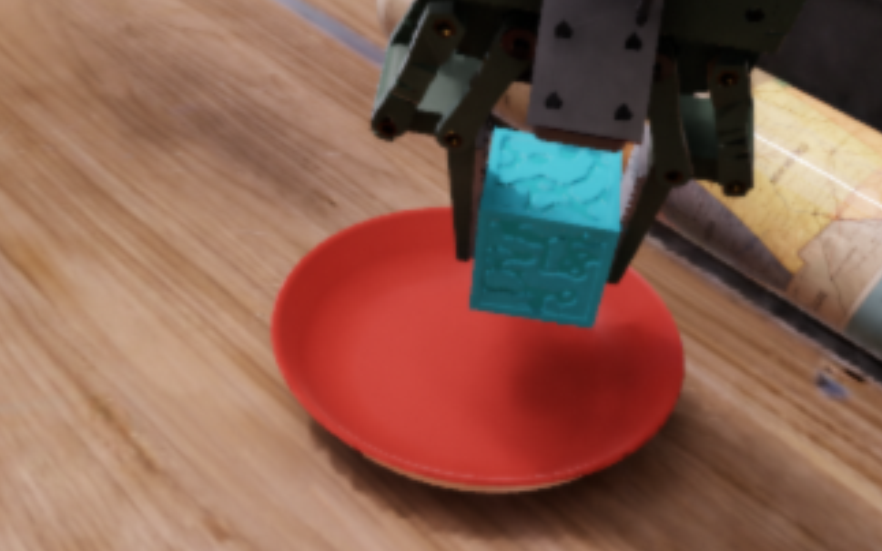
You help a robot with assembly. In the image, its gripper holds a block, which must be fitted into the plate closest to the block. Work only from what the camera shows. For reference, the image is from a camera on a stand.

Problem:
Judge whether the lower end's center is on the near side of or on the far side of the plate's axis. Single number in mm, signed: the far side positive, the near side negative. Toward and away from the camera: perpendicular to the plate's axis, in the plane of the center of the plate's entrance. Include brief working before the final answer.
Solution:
Lower end at (535, 276), plate at (486, 321)
Gap along the axis ≈ 18.5 mm
Pushed straight in, it lands at (529, 310)
Its miss has a component of 18.8 px to the far side
Scale that way ≈ 1.5 px/mm
Offset = 18.8 / 1.5 = 12.5 mm
Answer: 12.5
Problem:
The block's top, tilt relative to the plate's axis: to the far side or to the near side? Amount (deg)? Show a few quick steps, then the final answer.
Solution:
Lower end at (535, 276)
50 mm back along its center line: (554, 177)
If it were straight, that would be at (556, 169)
The difference has a component of 6.9 px to the near side
At about 1.38 px/mm, that's 6.9 / 1.38 = 5.0 mm
Its top leans asin(5.0 / 50) = 6° that way, so its lower end points to the far side
Answer: near side, 6 degrees
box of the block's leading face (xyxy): [468, 228, 596, 328]
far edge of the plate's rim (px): (508, 214)
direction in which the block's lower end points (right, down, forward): [-0.15, 0.62, 0.77]
